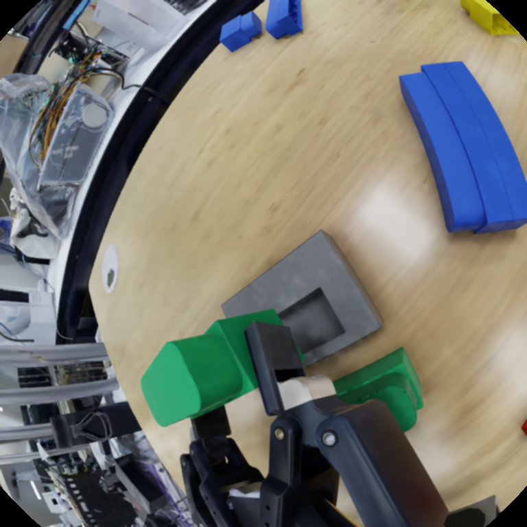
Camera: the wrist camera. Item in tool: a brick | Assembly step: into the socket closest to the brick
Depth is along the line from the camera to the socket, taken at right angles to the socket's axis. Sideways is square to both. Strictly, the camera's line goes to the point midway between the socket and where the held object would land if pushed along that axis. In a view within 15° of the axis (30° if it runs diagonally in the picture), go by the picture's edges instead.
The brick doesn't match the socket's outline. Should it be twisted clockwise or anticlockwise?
clockwise

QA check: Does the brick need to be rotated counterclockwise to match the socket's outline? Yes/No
No

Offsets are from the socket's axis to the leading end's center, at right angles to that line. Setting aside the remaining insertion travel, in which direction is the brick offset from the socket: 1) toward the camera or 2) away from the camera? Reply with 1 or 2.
2

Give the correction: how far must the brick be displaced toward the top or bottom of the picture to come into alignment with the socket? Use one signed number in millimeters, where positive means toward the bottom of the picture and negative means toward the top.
-6.0 mm

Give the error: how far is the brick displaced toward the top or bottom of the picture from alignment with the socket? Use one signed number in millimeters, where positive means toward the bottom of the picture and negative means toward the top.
+6.0 mm

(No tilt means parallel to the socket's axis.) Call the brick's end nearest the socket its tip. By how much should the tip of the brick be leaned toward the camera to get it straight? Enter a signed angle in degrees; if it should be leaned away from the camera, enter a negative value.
-8°

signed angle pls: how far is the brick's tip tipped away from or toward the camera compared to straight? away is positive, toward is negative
-8°
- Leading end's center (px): (253, 359)
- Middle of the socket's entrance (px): (292, 333)
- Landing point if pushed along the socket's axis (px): (280, 347)
